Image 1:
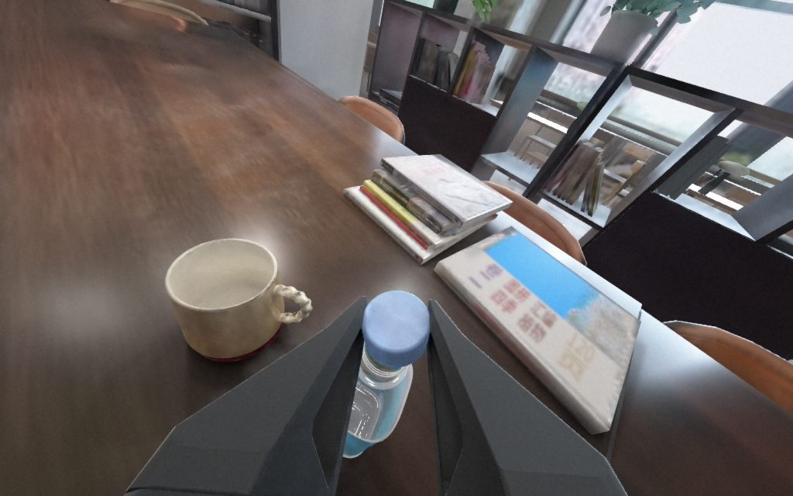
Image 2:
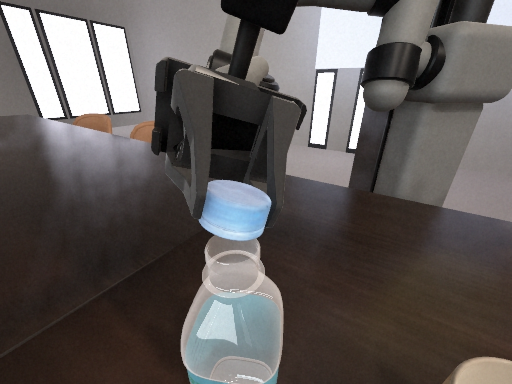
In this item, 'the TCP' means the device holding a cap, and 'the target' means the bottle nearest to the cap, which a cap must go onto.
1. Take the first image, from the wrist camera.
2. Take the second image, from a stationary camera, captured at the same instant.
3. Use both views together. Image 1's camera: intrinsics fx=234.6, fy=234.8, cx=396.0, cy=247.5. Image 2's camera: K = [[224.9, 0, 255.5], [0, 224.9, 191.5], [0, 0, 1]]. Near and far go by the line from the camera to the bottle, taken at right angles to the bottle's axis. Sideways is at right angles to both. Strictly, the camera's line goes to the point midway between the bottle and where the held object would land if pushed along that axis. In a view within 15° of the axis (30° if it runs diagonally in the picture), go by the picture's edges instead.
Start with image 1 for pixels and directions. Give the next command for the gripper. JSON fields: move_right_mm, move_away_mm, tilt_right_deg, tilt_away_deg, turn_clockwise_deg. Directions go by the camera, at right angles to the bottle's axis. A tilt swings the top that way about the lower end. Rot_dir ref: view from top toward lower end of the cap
{"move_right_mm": -0.4, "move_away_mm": 0.5, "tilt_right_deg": 13, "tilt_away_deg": 9, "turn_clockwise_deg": 0}
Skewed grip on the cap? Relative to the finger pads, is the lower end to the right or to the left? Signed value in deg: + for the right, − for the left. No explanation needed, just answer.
0
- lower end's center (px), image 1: [396, 334]
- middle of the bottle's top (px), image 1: [389, 345]
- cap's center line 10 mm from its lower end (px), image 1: [396, 324]
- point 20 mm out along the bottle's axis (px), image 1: [400, 326]
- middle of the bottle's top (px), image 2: [232, 245]
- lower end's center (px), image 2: [231, 222]
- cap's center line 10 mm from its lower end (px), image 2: [236, 202]
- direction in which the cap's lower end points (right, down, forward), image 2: [-0.26, 0.91, 0.31]
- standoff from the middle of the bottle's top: 13.2 mm
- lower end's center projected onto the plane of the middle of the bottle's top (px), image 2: [232, 245]
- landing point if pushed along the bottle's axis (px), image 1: [389, 346]
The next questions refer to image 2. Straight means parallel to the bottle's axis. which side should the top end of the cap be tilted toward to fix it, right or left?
left
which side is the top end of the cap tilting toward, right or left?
right
